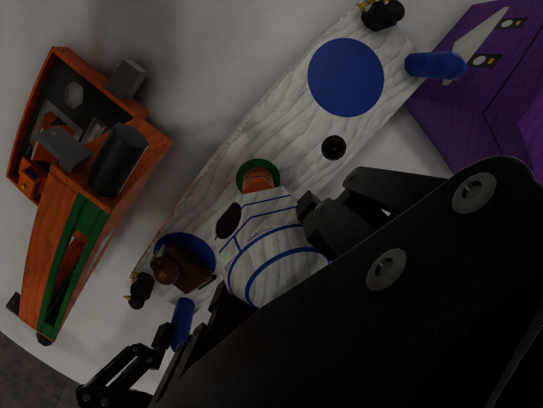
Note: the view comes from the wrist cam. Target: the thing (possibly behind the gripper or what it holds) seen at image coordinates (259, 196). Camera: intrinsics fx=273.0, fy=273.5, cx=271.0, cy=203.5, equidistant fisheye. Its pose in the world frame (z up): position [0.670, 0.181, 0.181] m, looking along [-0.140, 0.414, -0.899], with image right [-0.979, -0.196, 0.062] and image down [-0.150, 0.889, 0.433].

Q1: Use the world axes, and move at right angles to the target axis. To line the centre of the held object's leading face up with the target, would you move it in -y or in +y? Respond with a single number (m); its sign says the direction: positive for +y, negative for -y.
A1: -0.0022
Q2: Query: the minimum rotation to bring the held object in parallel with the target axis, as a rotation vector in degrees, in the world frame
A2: [6, 19, 0]
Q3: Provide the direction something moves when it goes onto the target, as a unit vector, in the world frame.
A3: [0.00, 0.00, -1.00]
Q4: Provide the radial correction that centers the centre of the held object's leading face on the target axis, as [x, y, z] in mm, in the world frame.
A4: [1.3, -2.2, 0.0]
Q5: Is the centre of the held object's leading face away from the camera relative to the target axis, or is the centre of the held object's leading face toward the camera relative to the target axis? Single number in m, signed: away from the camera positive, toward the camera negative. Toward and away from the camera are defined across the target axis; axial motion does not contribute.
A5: 0.0025
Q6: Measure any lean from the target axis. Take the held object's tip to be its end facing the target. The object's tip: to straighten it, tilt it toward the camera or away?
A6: Away, by 10°.
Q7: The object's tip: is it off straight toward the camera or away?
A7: Toward, by 10°.
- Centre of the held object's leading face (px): x=263, y=231
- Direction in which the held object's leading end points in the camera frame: [-0.35, -0.55, 0.76]
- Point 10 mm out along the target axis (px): x=259, y=205
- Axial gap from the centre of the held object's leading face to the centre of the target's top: 0.0281 m
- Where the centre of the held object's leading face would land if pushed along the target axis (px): x=260, y=200
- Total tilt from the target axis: 20 deg
